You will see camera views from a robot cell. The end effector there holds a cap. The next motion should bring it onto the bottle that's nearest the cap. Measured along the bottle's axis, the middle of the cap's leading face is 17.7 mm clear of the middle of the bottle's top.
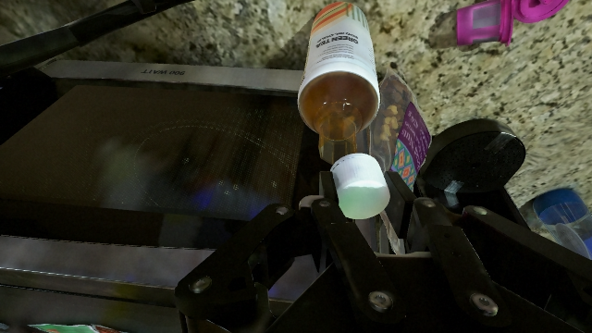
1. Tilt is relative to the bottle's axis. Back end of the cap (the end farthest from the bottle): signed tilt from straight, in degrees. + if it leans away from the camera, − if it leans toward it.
-5°

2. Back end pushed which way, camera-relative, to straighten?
Away from the camera.

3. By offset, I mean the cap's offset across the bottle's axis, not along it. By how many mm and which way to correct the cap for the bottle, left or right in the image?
9.9 mm left

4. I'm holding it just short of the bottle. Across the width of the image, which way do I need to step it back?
To the left.

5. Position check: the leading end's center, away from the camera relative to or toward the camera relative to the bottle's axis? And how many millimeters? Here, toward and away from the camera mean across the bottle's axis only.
away, 2.0 mm

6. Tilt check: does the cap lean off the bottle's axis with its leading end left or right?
left

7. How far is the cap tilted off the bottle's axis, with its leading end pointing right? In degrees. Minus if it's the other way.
-5
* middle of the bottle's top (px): (337, 151)
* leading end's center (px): (354, 173)
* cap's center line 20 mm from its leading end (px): (359, 196)
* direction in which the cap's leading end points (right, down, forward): [0.03, -0.64, 0.77]
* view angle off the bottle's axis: 42 degrees
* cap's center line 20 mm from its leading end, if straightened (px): (355, 199)
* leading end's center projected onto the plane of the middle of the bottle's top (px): (353, 153)
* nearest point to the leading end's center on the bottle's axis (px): (337, 171)
